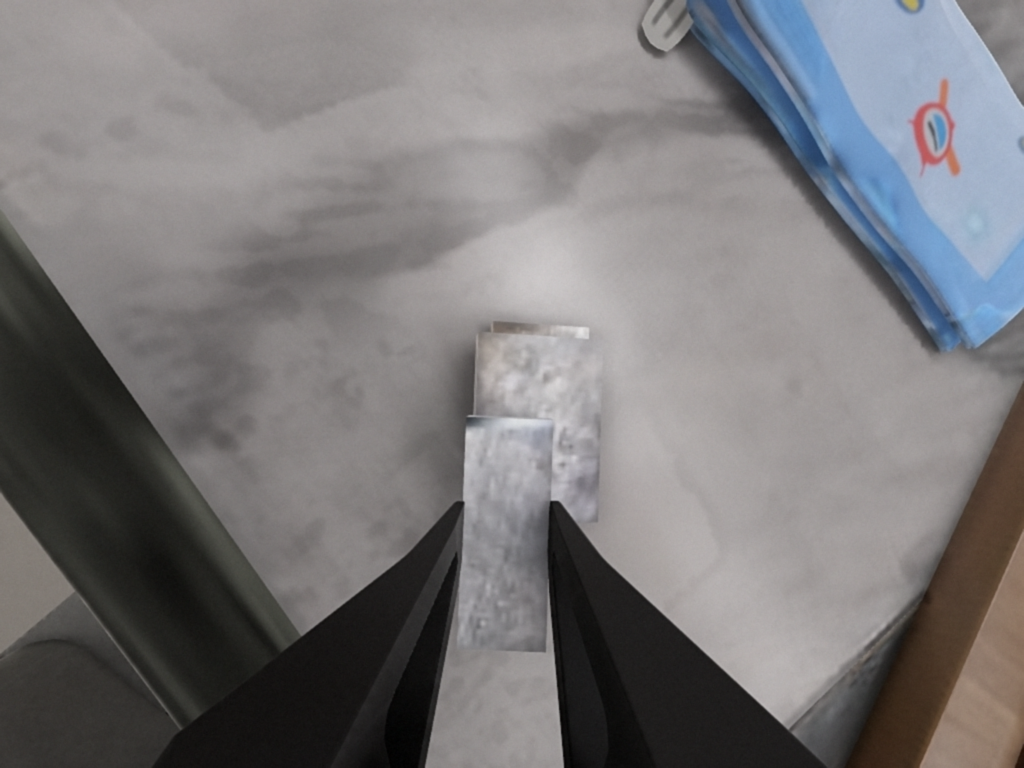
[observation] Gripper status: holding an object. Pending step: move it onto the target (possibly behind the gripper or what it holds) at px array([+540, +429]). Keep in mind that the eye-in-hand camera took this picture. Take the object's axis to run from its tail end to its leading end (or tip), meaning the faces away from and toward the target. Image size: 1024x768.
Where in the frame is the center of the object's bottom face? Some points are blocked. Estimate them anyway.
[506, 523]

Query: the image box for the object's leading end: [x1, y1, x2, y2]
[460, 415, 550, 634]

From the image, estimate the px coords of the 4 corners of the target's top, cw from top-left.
[477, 330], [603, 339], [599, 523], [470, 528]

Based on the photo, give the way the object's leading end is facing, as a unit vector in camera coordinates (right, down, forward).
[0.01, 0.03, 1.00]

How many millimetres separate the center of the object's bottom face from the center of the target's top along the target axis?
11 mm

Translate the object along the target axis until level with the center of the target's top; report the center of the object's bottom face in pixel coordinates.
[501, 512]

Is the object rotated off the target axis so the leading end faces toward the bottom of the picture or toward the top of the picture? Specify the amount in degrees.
0.7° down

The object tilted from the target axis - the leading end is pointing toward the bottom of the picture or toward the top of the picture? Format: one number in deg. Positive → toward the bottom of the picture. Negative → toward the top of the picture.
0.7

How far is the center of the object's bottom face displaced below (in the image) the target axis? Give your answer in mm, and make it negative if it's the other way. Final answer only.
31

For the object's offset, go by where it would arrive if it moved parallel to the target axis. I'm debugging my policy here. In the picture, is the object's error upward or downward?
Downward

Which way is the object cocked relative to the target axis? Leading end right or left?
Right

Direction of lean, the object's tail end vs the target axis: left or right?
Left
